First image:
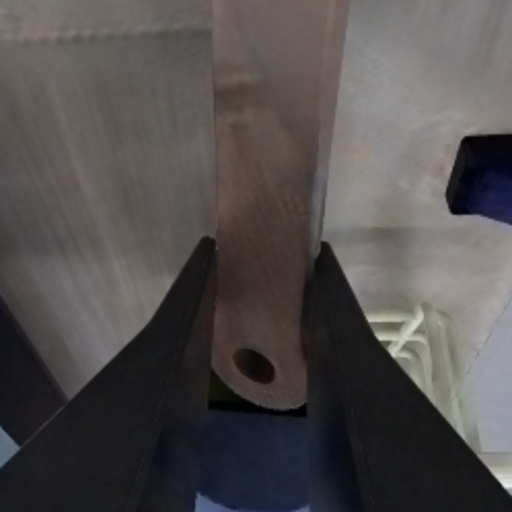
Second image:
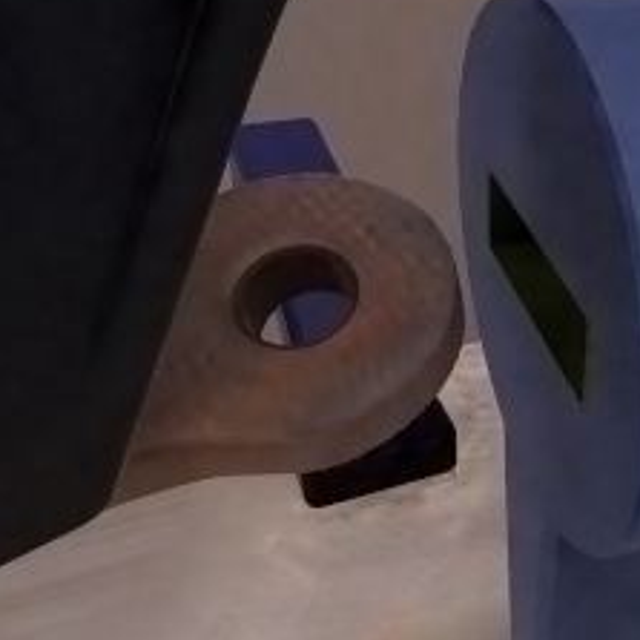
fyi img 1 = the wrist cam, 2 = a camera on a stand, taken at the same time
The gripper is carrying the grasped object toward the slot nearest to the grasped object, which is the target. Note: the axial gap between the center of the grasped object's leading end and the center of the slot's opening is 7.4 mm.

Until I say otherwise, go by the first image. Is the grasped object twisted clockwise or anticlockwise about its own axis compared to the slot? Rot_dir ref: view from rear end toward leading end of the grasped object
Clockwise
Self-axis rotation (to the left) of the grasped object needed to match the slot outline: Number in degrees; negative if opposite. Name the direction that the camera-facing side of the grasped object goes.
-23.0
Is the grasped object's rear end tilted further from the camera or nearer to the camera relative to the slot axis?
Further
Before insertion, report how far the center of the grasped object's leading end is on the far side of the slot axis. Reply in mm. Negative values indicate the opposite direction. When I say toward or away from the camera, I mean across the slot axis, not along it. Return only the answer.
-2.8
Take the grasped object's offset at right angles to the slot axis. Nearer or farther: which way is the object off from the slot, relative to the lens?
Nearer
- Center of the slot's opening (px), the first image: (260, 394)
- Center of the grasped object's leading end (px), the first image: (260, 392)
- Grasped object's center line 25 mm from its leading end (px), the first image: (264, 315)
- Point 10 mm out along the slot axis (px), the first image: (262, 375)
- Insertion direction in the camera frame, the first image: [0.04, 0.63, 0.78]
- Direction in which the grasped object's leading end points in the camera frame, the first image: [0.02, 0.78, 0.63]
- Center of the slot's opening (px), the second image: (532, 278)
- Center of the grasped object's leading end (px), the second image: (453, 265)
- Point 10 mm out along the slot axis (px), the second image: (425, 295)
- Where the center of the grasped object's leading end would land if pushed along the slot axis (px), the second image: (533, 253)
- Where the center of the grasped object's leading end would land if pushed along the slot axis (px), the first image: (259, 406)
